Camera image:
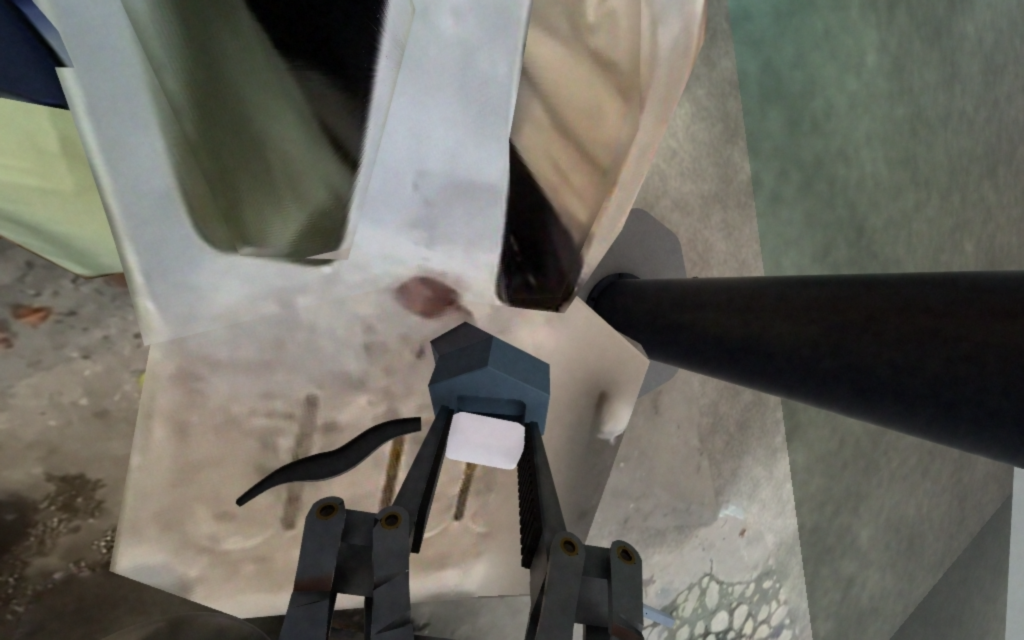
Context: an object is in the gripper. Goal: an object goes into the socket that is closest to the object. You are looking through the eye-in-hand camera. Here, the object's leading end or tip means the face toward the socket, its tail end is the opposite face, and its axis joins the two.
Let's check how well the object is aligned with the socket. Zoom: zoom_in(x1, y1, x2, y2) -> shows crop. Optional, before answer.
zoom_in(440, 330, 590, 480)
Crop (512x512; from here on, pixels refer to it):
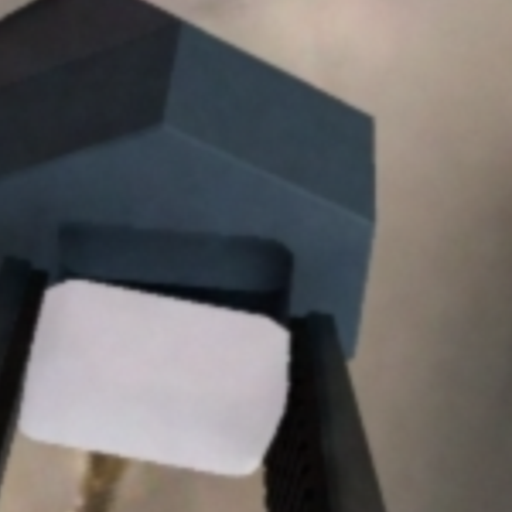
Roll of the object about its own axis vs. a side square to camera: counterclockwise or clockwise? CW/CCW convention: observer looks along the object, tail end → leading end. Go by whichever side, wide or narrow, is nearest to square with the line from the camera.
clockwise
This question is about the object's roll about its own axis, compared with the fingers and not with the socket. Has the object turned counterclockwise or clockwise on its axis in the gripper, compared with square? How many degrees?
clockwise, 1°
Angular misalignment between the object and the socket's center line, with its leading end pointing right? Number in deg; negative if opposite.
-1
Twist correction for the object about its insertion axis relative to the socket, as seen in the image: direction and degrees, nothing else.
counterclockwise 12°
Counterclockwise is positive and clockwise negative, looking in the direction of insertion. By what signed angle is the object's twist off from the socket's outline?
-12°
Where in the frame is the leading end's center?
(160, 332)
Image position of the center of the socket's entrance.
(167, 282)
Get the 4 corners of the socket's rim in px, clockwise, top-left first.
(37, 219), (296, 240), (287, 339), (52, 319)
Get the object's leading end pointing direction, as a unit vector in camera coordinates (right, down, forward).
[0.06, -0.62, 0.78]
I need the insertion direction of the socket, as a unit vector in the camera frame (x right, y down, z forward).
[0.08, -0.62, 0.78]
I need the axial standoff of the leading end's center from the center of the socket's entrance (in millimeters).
11.6 mm
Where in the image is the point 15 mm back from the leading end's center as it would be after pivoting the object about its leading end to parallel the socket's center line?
(147, 420)
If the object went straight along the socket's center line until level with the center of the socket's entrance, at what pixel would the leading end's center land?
(170, 272)
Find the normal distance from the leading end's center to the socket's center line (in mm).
2.8 mm
